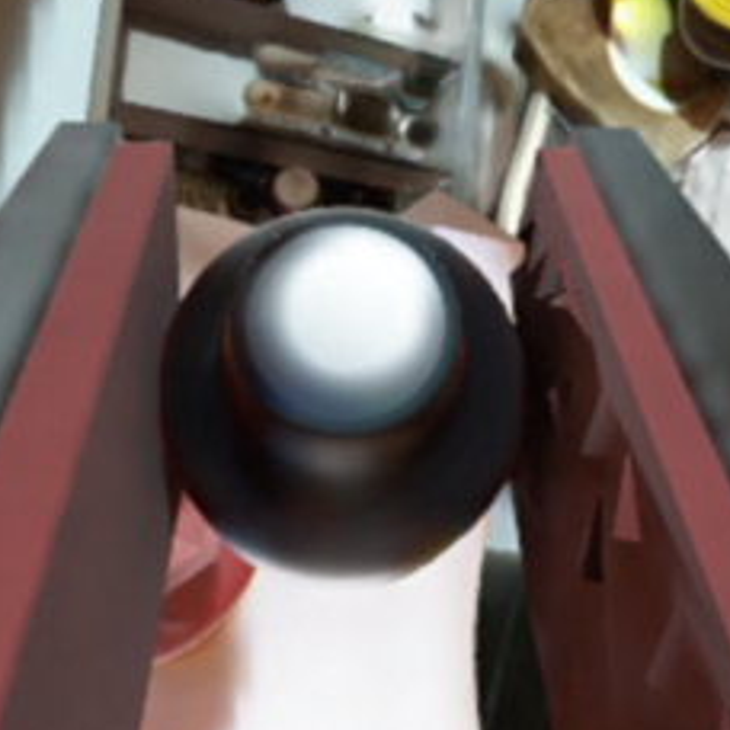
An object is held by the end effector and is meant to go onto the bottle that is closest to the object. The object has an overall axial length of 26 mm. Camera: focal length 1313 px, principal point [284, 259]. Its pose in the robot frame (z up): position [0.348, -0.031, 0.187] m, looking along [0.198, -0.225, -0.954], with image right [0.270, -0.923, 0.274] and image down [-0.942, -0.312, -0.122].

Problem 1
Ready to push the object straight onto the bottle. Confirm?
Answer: No. Tilt the object's rear end 17.4° right and 8.7° down in the image, pivoting on its leading end. Move the object 5.4 mm left and 6.9 mm down in the image. Then slide it straight on.
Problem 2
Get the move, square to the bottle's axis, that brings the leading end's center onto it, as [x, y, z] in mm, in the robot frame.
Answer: [-8.2, 3.3, 0.0]
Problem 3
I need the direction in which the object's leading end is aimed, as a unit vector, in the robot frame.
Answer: [-0.06, -0.33, -0.94]
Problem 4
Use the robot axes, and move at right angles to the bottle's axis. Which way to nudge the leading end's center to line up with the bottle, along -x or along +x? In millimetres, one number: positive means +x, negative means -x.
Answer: -8.2
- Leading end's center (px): [338, 428]
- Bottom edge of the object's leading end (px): [339, 592]
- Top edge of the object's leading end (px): [337, 274]
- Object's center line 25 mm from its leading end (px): [344, 338]
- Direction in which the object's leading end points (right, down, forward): [0.03, 0.27, 0.96]
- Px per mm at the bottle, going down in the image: 12.0
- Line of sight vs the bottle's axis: 10.5°
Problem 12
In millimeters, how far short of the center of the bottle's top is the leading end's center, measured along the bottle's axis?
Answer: Unclear from nearly end-on: probably 31 to 44 mm. A side view would settle it.
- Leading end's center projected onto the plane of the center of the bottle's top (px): [207, 427]
